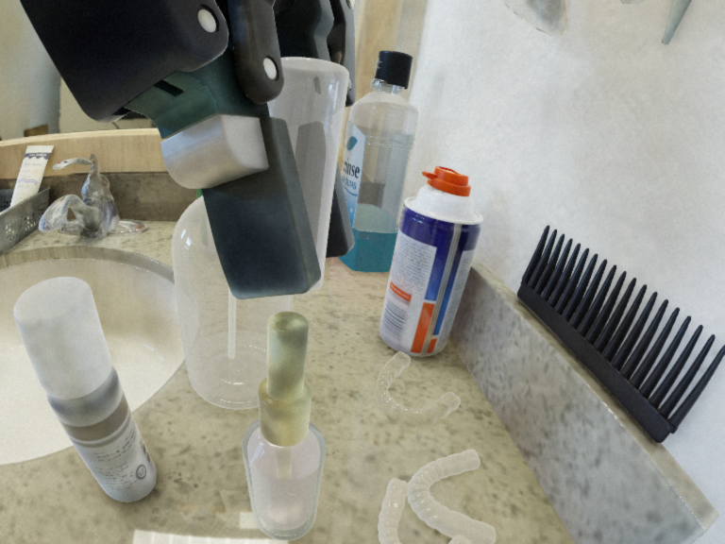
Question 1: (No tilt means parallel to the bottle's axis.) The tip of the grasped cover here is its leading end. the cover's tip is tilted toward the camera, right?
yes
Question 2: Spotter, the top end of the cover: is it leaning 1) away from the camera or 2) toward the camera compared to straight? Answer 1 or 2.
1
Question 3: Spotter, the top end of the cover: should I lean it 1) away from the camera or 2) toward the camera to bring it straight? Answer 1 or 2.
2
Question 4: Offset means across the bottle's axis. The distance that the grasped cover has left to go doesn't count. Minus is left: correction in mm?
2 mm
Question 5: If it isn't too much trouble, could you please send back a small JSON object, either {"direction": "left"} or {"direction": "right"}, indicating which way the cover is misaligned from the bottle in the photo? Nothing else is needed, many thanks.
{"direction": "left"}
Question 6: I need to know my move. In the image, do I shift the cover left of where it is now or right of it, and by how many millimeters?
Right of it, 2 mm
